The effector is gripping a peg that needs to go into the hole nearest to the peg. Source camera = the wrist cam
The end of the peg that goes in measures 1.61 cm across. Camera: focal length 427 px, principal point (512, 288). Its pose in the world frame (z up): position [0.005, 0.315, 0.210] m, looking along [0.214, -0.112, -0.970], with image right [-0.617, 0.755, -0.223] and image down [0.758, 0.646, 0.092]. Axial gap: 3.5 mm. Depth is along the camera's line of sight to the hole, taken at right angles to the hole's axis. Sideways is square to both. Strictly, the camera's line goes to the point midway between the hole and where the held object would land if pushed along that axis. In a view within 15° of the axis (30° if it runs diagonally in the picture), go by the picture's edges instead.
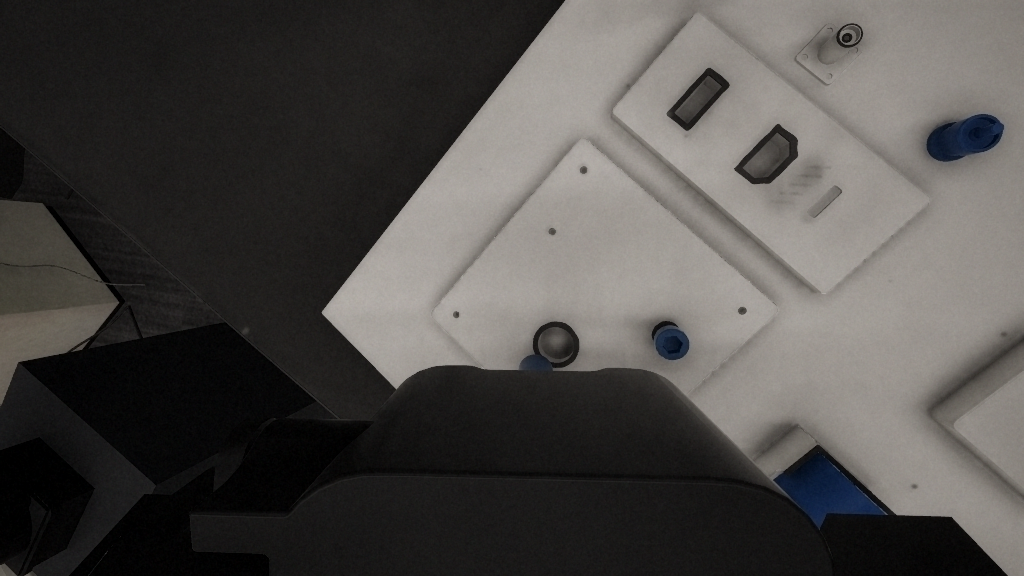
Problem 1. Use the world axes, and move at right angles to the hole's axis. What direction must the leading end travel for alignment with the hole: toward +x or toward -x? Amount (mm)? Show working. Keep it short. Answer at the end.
Move to the right ≈ 2.2 mm, along [-0.18, 0.98, 0.00]
Move further from the camera ≈ -14.4 mm, along [0.98, 0.18, 0.00]
x: 2.2 × -0.18 + -14.4 × 0.98 = -14.5 mm
=> -x, 14.5 mm
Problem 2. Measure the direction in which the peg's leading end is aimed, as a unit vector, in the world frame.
[0.04, -0.18, -0.98]
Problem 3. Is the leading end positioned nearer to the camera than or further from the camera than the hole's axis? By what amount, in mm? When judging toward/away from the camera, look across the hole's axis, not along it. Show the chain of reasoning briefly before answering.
Leading end at (535, 370), hole at (555, 345)
Gap along the axis ≈ 3.5 mm
Pushed straight in, it lands at (536, 368)
Its miss has a component of 29.5 px further from the camera
Scale that way ≈ 2.05 px/mm
Offset = 29.5 / 2.05 = 14.4 mm
=> Further, 14.4 mm
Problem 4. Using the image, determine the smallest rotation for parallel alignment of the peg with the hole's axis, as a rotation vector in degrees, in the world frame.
[10, 2, 0]
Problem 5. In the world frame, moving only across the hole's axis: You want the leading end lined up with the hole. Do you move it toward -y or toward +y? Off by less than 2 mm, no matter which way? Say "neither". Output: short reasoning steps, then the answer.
Move to the right ≈ 2.2 mm, along [-0.18, 0.98, 0.00]
Move further from the camera ≈ -14.4 mm, along [0.98, 0.18, 0.00]
y: 2.2 × 0.98 + -14.4 × 0.18 = -0.4 mm
=> neither
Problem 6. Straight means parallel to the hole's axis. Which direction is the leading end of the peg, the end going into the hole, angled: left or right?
left
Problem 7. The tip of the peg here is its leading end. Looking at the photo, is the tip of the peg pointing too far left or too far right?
It's pointing too far left.
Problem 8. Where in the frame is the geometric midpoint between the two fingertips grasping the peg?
(531, 395)
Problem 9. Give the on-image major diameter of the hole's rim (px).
37 px
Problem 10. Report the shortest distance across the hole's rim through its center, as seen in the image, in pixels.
35 px
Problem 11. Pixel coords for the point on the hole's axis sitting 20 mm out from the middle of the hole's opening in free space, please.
(549, 355)
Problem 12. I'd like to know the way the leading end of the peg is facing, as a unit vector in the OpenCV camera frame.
[0.06, -0.18, 0.98]
